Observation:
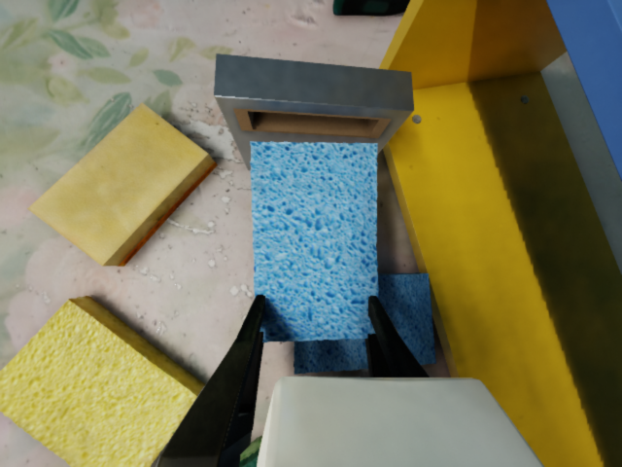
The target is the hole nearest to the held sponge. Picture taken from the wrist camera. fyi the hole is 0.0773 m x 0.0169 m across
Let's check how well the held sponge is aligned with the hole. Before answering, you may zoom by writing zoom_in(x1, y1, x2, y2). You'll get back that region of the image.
zoom_in(160, 80, 500, 420)
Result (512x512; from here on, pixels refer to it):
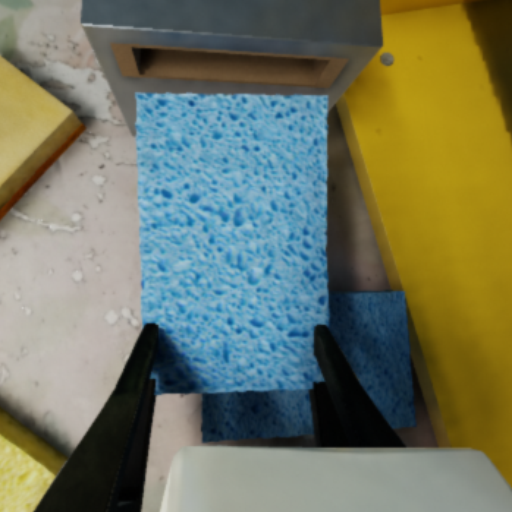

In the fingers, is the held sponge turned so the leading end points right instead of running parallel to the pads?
no

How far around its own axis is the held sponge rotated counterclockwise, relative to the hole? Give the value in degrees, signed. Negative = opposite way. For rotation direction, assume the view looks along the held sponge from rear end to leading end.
3.8

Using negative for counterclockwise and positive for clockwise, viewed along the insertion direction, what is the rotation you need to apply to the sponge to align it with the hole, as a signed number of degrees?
+3.8°

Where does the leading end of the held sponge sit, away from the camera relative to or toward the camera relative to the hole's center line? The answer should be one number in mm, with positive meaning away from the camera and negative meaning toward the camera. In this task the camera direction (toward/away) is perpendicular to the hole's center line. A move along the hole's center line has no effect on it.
3.9

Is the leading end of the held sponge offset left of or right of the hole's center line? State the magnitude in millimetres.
left, 0.1 mm

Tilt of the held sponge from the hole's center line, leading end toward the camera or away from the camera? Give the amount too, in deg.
toward, 8.9°

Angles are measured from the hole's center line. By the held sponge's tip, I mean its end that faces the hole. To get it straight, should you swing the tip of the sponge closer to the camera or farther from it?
farther
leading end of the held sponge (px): (231, 100)
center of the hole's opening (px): (231, 67)
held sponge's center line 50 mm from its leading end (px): (233, 219)
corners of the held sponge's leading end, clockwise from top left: (134, 92), (328, 92), (315, 107), (143, 107)
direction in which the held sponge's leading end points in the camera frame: [-0.02, -1.00, -0.02]
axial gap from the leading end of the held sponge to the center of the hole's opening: 12.0 mm
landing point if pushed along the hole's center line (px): (231, 73)
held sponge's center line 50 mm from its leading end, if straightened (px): (232, 217)
